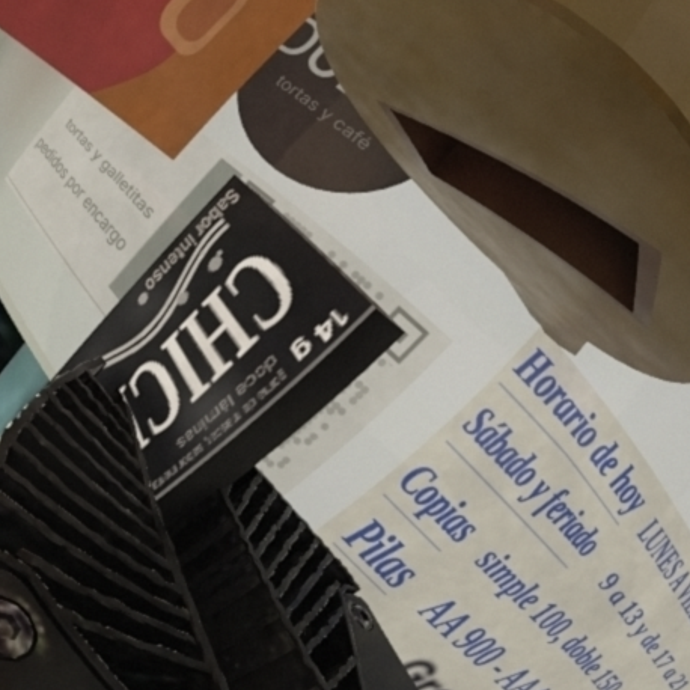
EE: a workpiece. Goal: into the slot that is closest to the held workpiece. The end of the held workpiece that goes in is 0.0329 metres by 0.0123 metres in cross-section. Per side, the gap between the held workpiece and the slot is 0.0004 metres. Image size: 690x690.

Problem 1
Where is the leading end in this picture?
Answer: (318, 243)
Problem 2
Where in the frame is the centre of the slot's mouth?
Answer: (508, 197)
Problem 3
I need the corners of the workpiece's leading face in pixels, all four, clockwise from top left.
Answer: (240, 168), (278, 204), (379, 304), (405, 332)
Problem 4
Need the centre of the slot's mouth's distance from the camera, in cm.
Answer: 5.2 cm
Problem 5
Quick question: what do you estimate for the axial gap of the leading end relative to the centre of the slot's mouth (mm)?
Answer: 18.3
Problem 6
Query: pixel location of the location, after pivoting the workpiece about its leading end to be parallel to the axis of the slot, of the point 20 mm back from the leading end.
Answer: (223, 339)
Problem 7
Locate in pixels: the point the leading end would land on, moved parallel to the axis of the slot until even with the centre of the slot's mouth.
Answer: (404, 153)
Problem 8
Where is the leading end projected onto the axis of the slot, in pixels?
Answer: (394, 320)
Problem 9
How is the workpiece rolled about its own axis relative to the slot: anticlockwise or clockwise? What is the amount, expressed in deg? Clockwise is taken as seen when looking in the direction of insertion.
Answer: 11° clockwise
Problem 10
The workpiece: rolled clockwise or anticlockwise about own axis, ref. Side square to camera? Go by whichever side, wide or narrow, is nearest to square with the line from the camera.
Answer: Anticlockwise
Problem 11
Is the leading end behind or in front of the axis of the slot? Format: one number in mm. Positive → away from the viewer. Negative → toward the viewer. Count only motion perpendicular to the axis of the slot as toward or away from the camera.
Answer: 17.6
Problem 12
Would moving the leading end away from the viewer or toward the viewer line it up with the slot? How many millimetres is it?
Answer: 17.6 mm toward
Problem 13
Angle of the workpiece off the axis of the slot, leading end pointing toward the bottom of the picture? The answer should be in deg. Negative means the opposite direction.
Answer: 0
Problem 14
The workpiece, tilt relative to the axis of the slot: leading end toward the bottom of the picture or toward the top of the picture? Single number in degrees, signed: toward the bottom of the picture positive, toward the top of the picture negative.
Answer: 0
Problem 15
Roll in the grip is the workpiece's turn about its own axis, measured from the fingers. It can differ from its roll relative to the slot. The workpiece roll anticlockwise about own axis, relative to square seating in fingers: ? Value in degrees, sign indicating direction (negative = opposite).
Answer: -13
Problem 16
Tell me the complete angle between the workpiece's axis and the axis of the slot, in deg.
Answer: 1
